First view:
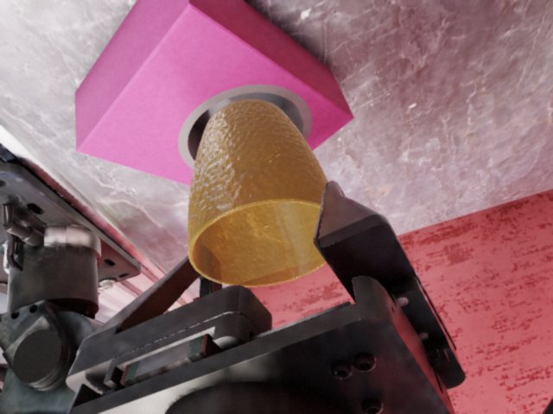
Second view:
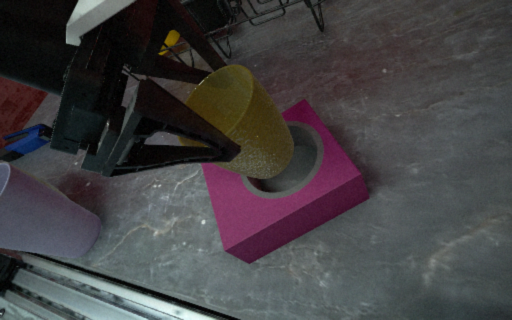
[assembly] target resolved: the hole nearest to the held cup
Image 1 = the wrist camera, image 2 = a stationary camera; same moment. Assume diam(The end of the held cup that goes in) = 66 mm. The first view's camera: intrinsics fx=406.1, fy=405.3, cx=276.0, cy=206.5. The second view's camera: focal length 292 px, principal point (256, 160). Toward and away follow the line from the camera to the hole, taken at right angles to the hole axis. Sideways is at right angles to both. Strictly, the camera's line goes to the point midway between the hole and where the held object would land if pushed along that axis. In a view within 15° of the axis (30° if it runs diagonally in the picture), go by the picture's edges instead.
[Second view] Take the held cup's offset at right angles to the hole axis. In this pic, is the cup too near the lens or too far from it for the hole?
Too far

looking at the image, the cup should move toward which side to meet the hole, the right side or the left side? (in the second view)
the right side

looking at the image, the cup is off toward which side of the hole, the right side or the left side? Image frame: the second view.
the left side

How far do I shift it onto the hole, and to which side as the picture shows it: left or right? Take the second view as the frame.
5.0 mm to the right

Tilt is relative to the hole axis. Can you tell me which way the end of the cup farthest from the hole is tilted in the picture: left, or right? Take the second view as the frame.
Left
